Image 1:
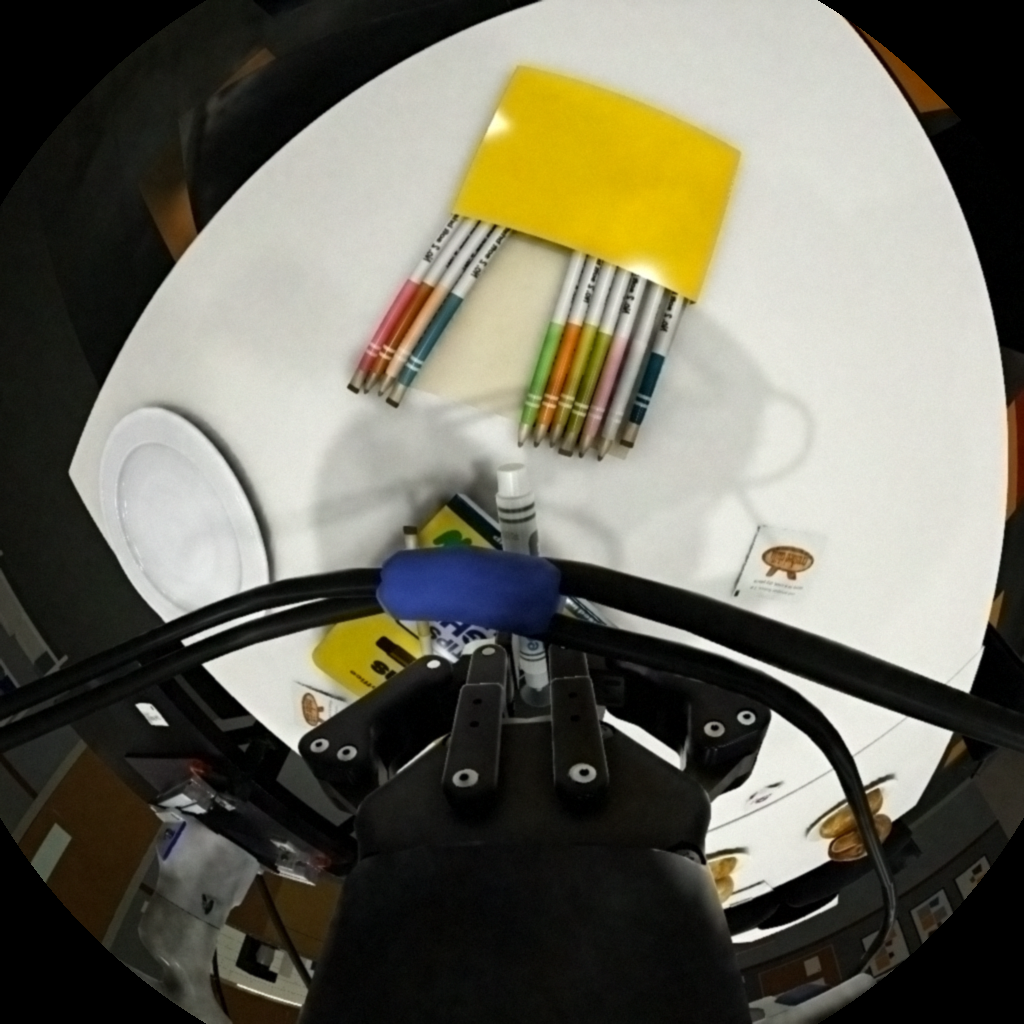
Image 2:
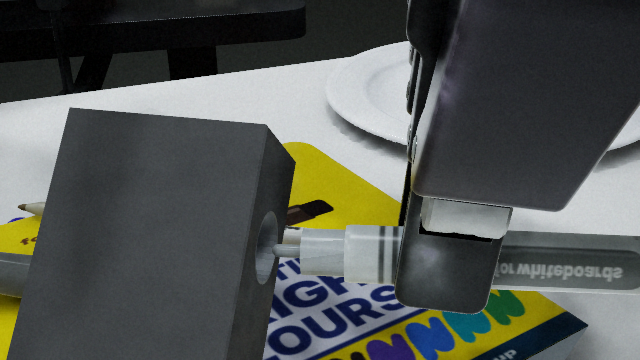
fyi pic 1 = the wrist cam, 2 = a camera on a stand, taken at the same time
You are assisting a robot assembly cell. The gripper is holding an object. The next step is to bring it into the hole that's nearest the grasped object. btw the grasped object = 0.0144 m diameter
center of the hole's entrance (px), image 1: [539, 692]
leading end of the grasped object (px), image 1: [539, 690]
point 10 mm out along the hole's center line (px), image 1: [540, 679]
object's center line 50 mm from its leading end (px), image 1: [529, 610]
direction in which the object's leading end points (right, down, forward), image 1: [0.12, 0.92, 0.38]
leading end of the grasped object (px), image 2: [272, 250]
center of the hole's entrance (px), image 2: [267, 247]
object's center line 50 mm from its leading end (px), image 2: [473, 258]
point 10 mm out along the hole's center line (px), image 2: [305, 252]
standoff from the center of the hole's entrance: 1 mm
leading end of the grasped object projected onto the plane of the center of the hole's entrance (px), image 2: [267, 249]
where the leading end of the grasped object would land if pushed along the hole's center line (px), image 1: [538, 691]
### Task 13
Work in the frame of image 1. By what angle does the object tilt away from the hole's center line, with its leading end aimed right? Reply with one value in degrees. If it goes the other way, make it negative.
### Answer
+7.9
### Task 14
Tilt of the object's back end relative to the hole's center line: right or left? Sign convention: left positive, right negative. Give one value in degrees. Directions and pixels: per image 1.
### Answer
+7.9
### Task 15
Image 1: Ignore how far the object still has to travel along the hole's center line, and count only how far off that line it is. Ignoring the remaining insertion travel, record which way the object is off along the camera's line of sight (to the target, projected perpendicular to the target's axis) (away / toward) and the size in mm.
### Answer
Away, 1 mm
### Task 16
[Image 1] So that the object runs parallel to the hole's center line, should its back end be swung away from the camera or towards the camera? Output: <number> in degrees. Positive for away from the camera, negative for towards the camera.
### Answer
+0.9
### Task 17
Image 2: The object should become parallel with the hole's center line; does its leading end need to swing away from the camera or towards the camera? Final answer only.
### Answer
away
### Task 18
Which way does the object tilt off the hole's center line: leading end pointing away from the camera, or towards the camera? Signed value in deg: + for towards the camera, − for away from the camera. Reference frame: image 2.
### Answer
+6.4
